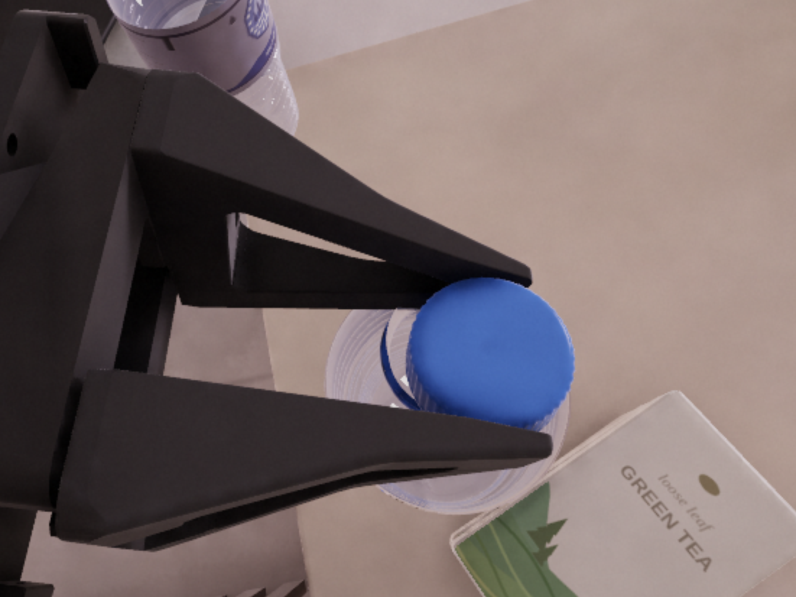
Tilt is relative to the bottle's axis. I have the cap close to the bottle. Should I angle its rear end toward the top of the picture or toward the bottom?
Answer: Bottom
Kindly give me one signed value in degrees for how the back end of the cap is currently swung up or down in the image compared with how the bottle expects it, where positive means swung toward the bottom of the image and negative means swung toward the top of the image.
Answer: -5°
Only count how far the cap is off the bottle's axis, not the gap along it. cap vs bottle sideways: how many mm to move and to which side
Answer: 5.6 mm, left
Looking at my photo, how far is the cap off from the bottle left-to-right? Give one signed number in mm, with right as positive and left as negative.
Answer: +5.6 mm
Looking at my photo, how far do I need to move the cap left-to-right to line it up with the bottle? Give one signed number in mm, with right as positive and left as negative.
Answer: -5.6 mm
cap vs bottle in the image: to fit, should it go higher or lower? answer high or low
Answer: high
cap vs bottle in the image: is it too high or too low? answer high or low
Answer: low
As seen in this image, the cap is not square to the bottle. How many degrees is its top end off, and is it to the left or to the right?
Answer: 3 degrees, to the right
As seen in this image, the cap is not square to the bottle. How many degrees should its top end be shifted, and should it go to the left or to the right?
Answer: 3 degrees, to the left
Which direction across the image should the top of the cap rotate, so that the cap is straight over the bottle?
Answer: Left
